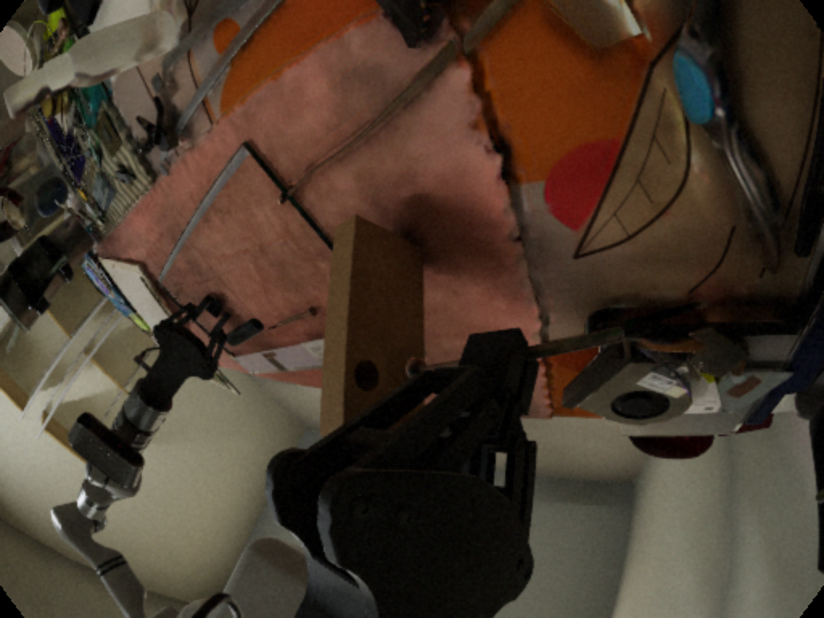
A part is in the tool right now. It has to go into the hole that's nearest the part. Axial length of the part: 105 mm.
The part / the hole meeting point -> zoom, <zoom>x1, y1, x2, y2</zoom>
<zoom>300, 310, 470, 480</zoom>
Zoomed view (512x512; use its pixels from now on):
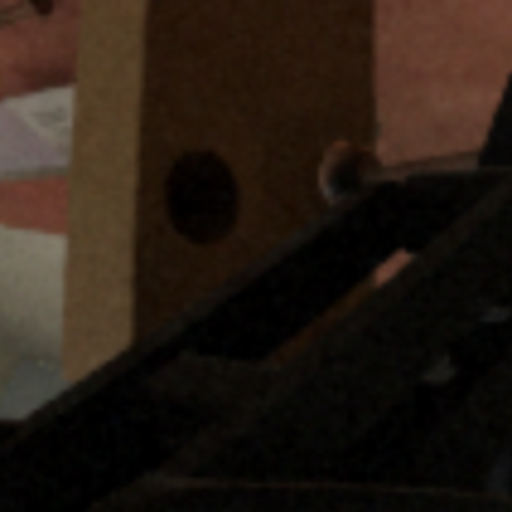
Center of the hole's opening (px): x=202, y=197
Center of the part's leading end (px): x=337, y=180
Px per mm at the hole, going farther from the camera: 5.7
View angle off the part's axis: 52°
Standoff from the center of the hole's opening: 1.8 cm
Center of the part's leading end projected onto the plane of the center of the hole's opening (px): x=244, y=192

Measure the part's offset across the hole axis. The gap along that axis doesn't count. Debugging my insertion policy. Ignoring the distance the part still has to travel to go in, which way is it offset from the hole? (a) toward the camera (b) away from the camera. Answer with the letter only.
b

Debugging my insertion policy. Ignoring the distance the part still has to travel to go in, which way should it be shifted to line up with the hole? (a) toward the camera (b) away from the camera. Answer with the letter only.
a

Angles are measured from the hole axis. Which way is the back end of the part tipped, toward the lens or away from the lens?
Away from the lens
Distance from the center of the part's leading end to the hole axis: 0.8 cm
